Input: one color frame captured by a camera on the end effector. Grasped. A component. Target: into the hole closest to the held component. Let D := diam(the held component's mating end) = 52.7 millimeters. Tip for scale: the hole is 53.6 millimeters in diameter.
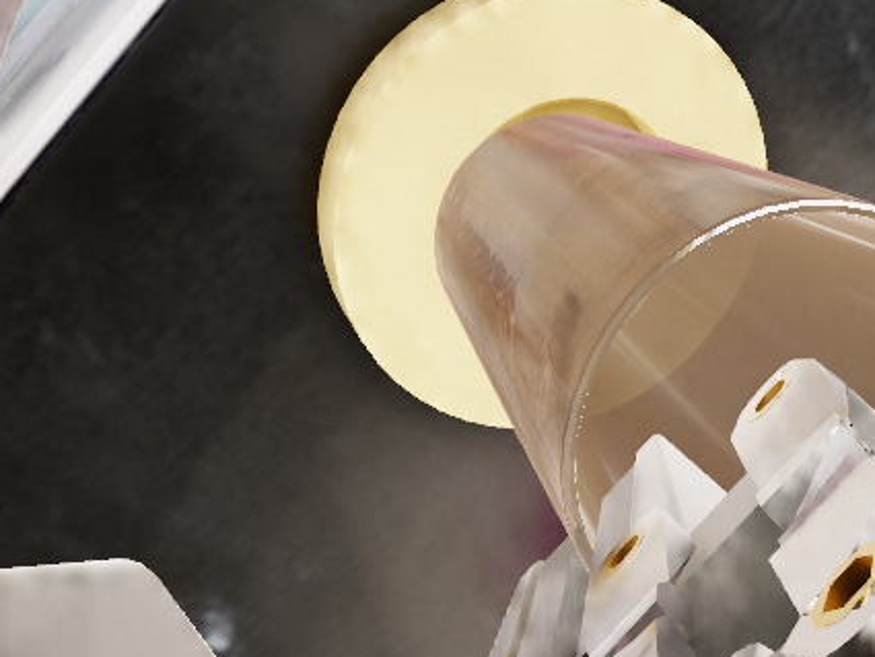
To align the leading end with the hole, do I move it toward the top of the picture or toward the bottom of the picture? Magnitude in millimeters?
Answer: 0.7 mm up
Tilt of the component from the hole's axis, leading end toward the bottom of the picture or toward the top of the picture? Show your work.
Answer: Leading end at (552, 232)
50 mm back along its center line: (634, 301)
If it were straight, that would be at (656, 322)
The difference has a component of 23.9 px toward the top of the picture
At about 5.14 px/mm, that's 23.9 / 5.14 = 4.6 mm
Its back end leans asin(4.6 / 50) = 5° that way, so its leading end points toward the bottom of the picture
Answer: Down
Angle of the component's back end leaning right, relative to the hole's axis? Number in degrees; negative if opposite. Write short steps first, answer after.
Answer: Leading end at (552, 232)
50 mm back along its center line: (634, 301)
If it were straight, that would be at (656, 322)
The difference has a component of 20.9 px left
At about 5.19 px/mm, that's 20.9 / 5.19 = 4.0 mm
Its back end leans asin(4.0 / 50) = 5° that way, so its leading end points right
Answer: -5
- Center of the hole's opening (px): (567, 219)
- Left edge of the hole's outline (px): (447, 239)
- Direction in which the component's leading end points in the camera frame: [-0.36, -0.27, 0.89]
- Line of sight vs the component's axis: 22°
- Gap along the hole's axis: 4.1 mm
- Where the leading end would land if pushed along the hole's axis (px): (544, 226)
